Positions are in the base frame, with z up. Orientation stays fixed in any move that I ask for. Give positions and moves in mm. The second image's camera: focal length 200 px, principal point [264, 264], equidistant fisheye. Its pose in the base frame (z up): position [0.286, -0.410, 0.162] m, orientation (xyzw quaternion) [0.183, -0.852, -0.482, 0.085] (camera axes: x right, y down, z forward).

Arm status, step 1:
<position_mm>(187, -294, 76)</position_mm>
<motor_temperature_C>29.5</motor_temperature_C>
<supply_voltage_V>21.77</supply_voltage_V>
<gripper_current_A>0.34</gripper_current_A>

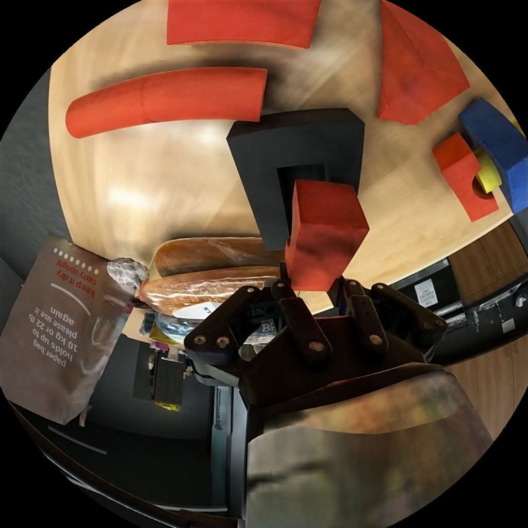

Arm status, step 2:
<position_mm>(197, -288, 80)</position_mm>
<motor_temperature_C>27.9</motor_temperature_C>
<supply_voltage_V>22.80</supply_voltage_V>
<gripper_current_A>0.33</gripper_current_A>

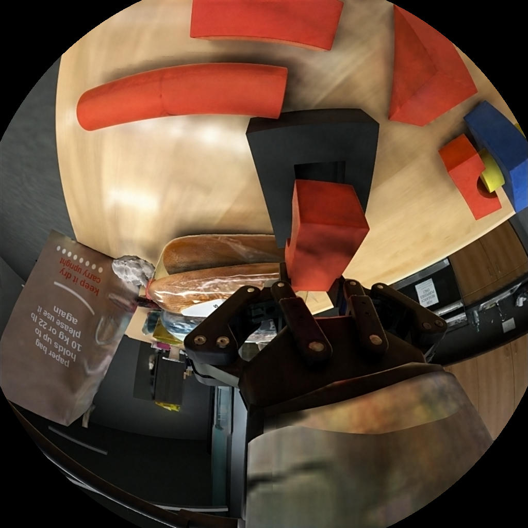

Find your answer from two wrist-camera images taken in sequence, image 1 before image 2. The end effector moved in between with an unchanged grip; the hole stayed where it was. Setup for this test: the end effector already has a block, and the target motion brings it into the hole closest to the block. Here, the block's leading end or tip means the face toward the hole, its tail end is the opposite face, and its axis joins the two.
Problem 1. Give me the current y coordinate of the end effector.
-288
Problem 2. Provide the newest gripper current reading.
0.33 A
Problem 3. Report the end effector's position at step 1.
(187, -294, 76)
